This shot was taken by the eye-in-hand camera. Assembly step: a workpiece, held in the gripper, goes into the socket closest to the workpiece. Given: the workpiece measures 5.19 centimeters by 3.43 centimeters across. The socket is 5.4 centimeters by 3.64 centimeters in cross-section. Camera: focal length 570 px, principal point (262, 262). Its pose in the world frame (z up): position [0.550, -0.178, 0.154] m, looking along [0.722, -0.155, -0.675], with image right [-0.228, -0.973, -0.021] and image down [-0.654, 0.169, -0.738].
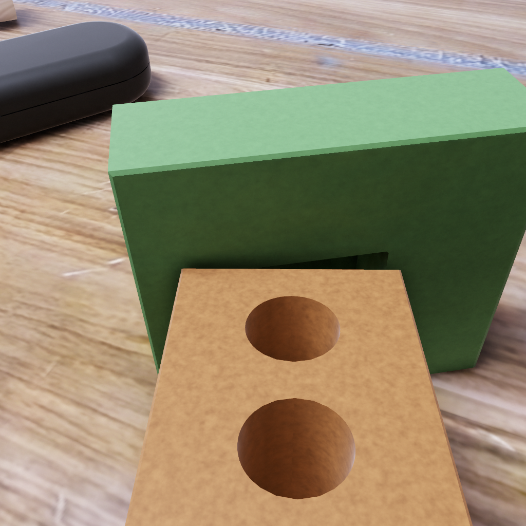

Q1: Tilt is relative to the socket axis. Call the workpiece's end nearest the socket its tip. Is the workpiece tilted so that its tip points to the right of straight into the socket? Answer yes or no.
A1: yes
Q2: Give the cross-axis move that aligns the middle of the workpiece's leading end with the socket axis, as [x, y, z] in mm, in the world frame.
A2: [0.0, -0.4, -6.0]
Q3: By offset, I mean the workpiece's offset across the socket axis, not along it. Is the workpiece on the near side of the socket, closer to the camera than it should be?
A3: Yes
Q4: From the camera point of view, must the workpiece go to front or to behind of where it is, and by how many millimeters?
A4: To behind, 6.0 mm
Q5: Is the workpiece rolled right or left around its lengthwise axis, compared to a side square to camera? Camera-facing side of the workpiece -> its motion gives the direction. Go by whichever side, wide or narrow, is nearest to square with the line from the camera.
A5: right
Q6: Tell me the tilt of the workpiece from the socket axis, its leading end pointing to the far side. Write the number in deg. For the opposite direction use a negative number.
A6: 7
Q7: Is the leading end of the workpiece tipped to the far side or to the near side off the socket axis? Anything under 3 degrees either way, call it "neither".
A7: far side
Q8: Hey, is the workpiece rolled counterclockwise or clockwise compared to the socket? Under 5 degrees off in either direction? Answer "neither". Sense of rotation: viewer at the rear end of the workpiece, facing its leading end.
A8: neither
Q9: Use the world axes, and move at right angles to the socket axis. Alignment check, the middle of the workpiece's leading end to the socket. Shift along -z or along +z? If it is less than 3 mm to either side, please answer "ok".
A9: -z
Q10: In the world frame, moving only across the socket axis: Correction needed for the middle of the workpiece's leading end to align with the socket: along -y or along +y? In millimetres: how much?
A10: 0.4 mm -y
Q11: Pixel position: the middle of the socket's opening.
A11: (284, 313)
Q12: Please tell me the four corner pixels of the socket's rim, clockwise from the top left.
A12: (176, 278), (388, 251), (373, 342), (192, 368)
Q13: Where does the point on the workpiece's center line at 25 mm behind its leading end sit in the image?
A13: (291, 399)
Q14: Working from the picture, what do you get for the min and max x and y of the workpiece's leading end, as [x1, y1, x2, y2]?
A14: [181, 266, 401, 368]
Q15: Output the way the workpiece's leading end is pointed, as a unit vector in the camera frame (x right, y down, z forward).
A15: [0.02, -0.60, 0.80]
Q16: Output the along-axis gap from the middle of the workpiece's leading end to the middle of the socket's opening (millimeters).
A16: 8.1
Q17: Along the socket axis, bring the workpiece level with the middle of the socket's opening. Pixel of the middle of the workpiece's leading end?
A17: (283, 298)
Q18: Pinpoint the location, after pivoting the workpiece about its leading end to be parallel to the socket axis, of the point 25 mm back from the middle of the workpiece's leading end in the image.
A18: (311, 404)
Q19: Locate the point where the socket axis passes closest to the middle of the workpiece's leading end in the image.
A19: (290, 336)
